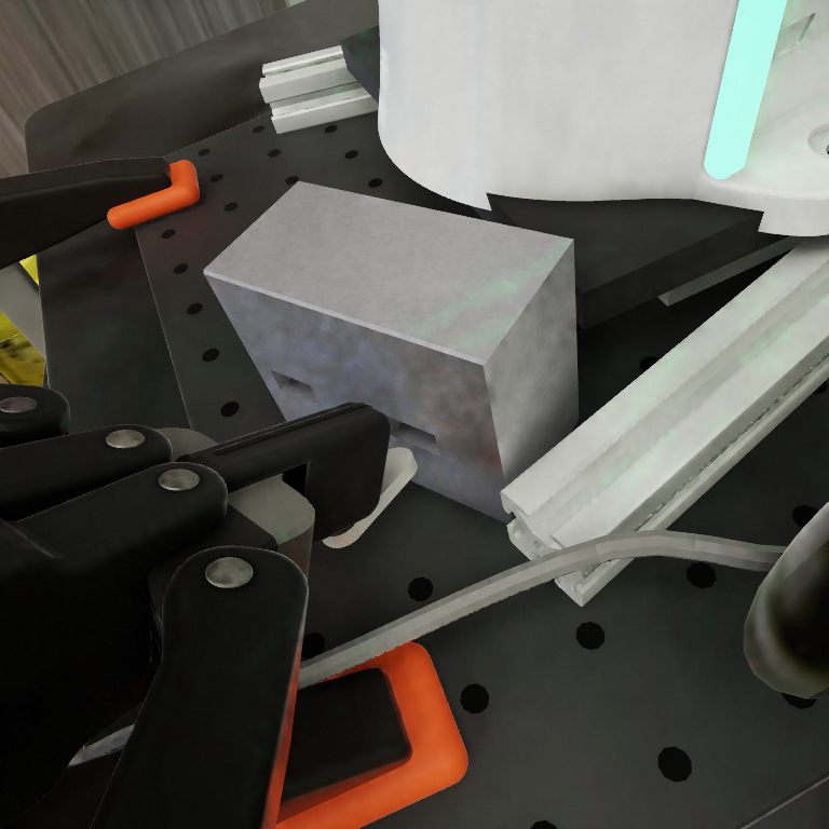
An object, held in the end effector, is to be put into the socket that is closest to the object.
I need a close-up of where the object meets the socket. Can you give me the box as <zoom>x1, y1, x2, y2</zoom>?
<zoom>290, 330, 530, 570</zoom>
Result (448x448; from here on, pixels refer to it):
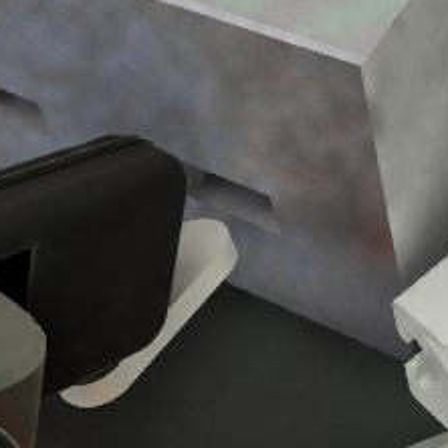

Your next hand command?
Tilt the object's tail end 6 degrees right and 8 degrees to the far side, pivoting on its leading end. Twist it 15 degrees clockwise, as seen from its tail end. Shift the object 2 mm to the far side. Then slide it straight in.

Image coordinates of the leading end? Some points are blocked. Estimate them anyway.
[218, 230]

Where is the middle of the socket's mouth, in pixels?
[227, 196]

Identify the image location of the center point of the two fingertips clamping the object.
[146, 231]

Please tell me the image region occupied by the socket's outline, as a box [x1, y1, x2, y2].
[174, 157, 281, 235]

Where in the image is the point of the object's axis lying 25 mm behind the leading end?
[70, 390]

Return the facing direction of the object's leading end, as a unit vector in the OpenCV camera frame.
[0.58, -0.60, 0.55]

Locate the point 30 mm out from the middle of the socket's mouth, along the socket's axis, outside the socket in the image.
[69, 411]

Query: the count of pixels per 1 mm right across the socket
8.9

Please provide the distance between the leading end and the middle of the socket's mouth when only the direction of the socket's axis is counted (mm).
5 mm

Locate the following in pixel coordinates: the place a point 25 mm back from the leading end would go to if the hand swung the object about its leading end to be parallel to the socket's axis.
[84, 414]

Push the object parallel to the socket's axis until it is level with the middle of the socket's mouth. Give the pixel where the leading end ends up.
[241, 198]

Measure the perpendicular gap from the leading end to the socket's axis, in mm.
2 mm
